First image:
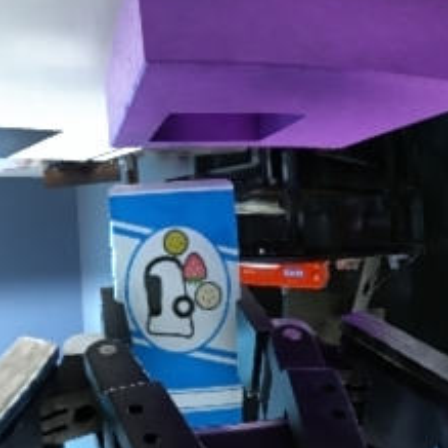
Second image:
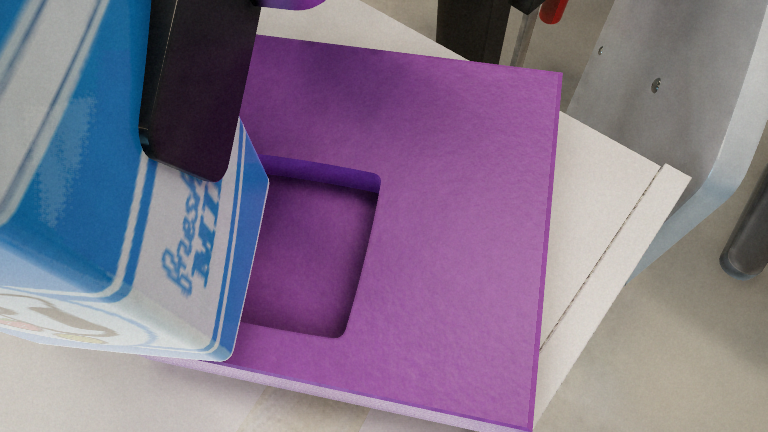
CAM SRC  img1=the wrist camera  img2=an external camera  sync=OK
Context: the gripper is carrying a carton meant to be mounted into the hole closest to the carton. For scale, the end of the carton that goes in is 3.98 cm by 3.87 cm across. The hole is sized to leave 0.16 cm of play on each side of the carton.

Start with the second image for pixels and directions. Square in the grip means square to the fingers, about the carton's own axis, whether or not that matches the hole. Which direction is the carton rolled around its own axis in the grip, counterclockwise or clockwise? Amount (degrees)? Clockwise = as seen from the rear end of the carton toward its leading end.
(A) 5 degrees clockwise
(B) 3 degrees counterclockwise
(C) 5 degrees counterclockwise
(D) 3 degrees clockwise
C
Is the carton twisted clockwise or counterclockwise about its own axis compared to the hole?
Counterclockwise
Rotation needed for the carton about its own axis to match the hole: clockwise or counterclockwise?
Clockwise
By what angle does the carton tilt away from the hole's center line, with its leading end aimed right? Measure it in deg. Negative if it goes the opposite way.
-1
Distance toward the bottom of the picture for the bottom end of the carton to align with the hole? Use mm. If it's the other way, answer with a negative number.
-11.3
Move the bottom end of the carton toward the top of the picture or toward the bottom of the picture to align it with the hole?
Up
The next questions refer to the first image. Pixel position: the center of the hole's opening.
(222, 128)
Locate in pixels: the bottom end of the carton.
(166, 187)
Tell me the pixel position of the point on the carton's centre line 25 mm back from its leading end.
(171, 262)
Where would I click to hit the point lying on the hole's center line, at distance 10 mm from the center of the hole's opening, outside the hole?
(224, 160)
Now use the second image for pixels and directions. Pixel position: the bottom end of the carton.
(163, 257)
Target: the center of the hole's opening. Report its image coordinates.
(280, 236)
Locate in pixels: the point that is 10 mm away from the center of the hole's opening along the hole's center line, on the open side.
(270, 218)
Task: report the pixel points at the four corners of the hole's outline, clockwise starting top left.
(227, 148), (385, 173), (344, 343), (165, 306)
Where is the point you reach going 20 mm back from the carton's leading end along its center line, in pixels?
(114, 216)
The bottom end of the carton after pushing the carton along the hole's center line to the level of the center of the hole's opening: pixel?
(193, 283)
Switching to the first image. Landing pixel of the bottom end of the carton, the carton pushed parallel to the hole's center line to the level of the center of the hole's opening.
(162, 138)
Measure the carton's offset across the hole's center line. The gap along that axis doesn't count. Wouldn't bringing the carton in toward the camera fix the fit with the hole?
Yes
